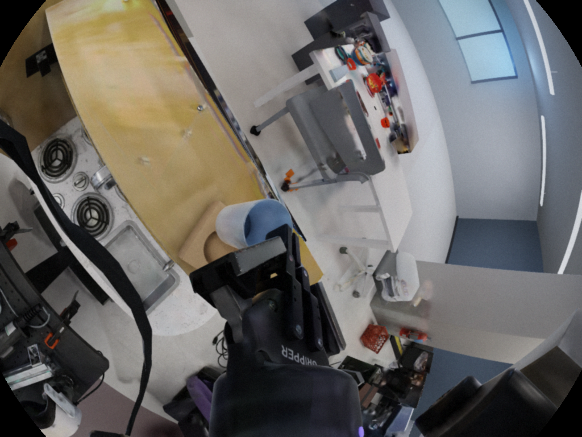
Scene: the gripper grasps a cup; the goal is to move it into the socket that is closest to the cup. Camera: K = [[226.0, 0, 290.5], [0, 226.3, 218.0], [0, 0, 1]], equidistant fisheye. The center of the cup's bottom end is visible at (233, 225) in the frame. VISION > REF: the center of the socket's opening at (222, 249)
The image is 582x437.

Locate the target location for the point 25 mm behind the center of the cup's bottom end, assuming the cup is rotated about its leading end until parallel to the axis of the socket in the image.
(245, 226)
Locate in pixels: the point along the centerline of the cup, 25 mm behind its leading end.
(245, 226)
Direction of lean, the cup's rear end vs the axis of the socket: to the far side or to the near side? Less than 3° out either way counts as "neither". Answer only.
neither
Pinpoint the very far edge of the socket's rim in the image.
(239, 253)
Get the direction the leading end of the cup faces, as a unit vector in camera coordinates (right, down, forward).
[-0.65, -0.02, 0.76]
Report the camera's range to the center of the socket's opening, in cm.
26.4 cm
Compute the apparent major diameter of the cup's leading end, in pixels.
40 px
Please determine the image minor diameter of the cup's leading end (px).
36 px
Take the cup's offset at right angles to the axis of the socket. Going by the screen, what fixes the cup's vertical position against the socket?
Bring it lower
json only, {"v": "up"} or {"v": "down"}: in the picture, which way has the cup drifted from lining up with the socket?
{"v": "up"}
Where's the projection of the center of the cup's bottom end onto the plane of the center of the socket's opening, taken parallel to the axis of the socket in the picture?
(223, 223)
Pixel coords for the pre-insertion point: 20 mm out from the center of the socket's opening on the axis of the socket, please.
(229, 251)
